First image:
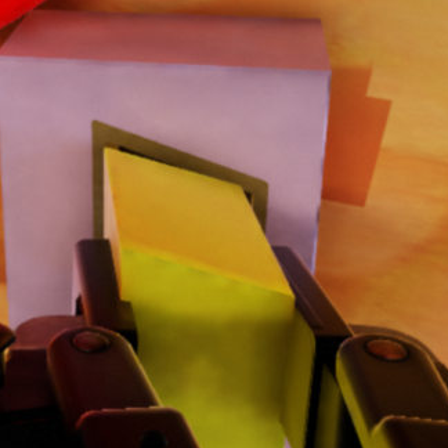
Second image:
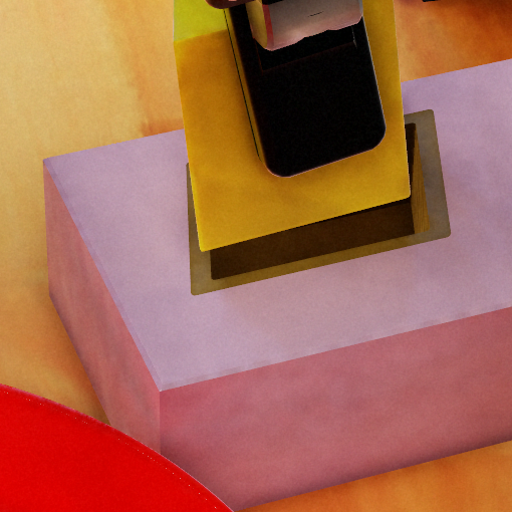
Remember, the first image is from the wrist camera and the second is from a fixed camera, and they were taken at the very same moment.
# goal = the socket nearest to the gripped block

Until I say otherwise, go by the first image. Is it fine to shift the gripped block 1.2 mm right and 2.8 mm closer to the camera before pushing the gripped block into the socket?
Not yet. That move goes the wrong way. Swing the gripped block's tail end 12° left and 4° farther from the camera, pivoting on its leading end. Move the gripped block 1.2 mm right and 2.8 mm farther from the camera. Then push it straight in.
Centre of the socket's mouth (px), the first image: [176, 254]
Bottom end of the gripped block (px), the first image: [170, 252]
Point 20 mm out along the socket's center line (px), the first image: [167, 311]
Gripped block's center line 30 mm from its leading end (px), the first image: [195, 341]
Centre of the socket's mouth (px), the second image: [317, 198]
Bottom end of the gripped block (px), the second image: [303, 187]
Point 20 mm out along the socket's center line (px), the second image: [319, 108]
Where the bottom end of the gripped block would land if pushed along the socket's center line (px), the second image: [303, 205]
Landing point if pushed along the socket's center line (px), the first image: [172, 241]
